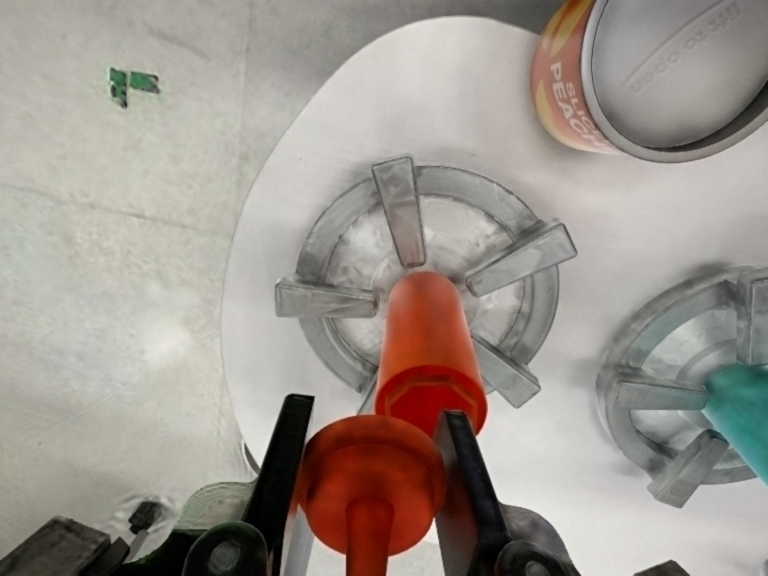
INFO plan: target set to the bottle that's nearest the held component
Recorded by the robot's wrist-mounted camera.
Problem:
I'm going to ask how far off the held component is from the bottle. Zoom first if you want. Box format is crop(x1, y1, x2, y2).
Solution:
crop(190, 176, 590, 576)
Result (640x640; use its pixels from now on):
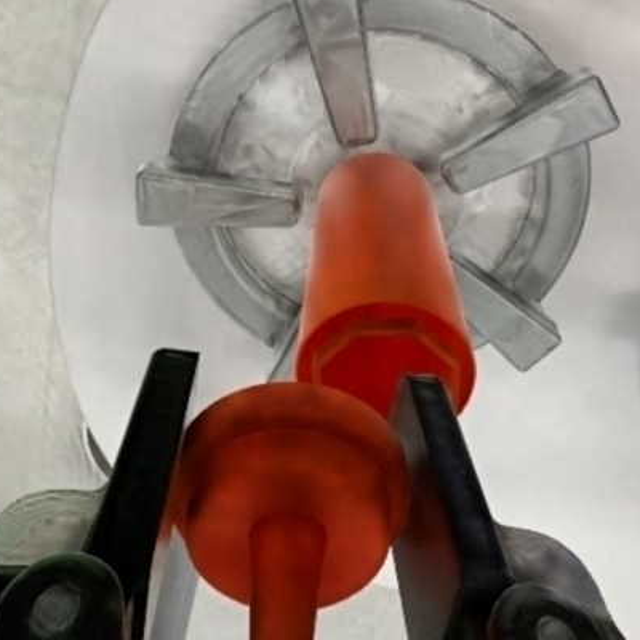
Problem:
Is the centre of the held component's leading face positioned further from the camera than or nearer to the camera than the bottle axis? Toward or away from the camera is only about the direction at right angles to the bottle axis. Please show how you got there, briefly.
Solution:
Leading end at [290, 473], bottle at [385, 390]
Gap along the axis ≈ 25.2 mm
Pushed straight on, it lands at [301, 366]
Its miss has a component of 22.0 px nearer to the camera
Scale that way ≈ 4.32 px/mm
Offset = 22.0 / 4.32 = 5.1 mm
Final answer: Nearer
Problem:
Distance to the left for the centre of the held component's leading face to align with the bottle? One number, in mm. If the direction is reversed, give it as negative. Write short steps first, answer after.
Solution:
Leading end at [290, 473], bottle at [385, 390]
Gap along the axis ≈ 25.2 mm
Pushed straight on, it lands at [301, 366]
Its miss has a component of 84.9 px to the left
Scale that way ≈ 5.32 px/mm
Offset = 84.9 / 5.32 = 16.0 mm
Final answer: -16.0
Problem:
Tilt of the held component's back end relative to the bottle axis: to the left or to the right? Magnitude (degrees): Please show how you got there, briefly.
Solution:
Leading end at [290, 473]
20 mm back along its center line: [288, 600]
If it were straight, that would be at [277, 603]
The difference has a component of 12.0 px to the right
At about 8.13 px/mm, that's 12.0 / 8.13 = 1.5 mm
Its back end leans asin(1.5 / 20) = 4° that way, so its leading end points to the left
Final answer: Right, 4°
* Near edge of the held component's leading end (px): [287, 377]
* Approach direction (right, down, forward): [0.05, -0.37, 0.93]
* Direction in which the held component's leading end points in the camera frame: [-0.02, -0.35, 0.93]
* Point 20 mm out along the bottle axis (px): [392, 475]
